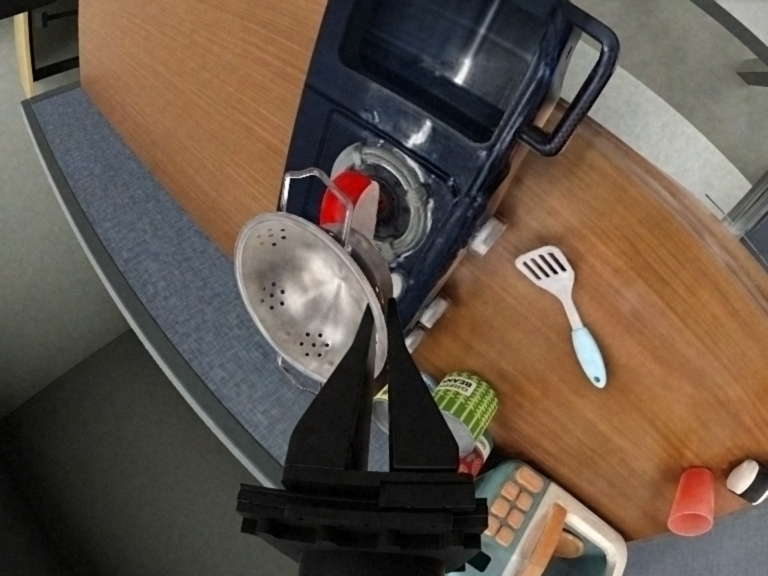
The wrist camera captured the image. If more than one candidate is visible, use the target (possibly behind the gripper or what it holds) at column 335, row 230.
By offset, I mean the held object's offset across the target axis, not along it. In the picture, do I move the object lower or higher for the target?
Move it higher in the picture.
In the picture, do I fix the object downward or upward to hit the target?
Fix it upward in the picture.
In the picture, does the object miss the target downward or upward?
It misses downward in the picture.
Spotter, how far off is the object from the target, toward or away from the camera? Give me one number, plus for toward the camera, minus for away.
+16.0 mm
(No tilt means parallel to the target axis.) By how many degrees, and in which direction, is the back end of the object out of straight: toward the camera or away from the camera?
4°, toward the camera
